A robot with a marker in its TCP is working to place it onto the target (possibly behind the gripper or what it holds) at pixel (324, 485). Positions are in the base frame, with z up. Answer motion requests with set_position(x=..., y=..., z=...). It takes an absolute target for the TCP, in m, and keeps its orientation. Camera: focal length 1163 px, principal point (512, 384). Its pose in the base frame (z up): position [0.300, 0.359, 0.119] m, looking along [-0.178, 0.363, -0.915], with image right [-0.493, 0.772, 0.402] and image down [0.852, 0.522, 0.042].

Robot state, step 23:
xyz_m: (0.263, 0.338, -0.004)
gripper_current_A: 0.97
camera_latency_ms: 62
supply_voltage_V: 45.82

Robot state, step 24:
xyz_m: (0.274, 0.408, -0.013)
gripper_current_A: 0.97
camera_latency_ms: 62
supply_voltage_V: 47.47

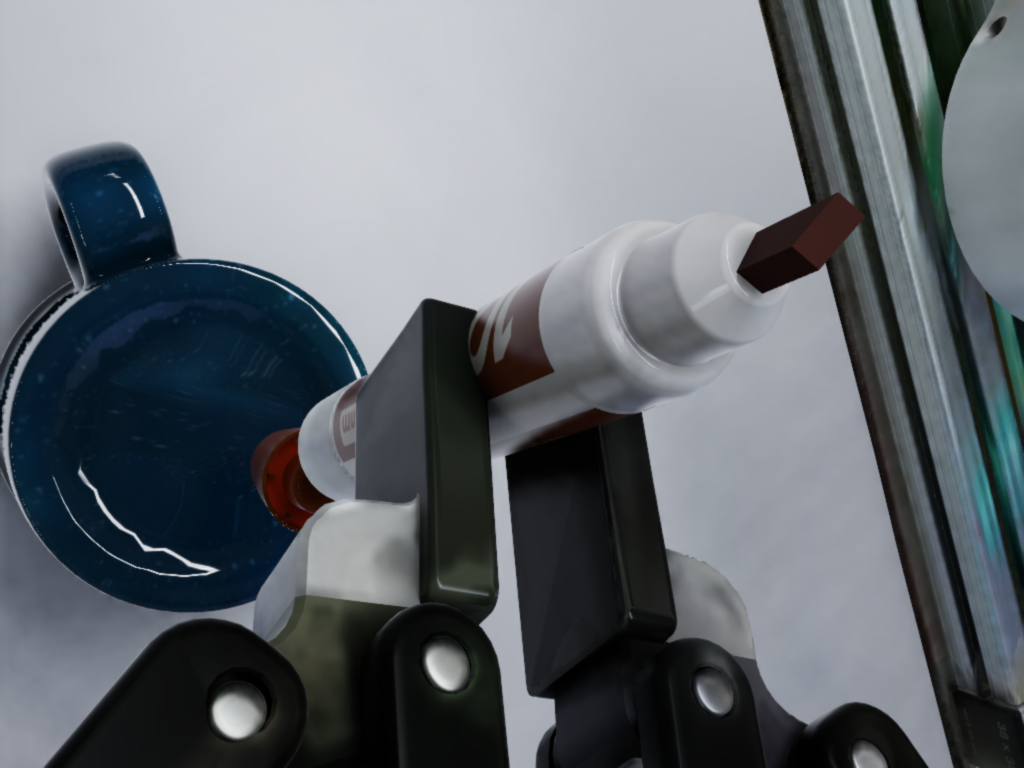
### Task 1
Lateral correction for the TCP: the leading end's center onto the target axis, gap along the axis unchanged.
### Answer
set_position(x=0.281, y=0.410, z=-0.013)
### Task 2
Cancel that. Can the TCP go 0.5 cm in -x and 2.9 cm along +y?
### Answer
set_position(x=0.269, y=0.437, z=-0.013)
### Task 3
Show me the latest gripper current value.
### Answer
0.97 A
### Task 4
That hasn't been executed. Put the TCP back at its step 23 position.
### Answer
set_position(x=0.263, y=0.338, z=-0.004)
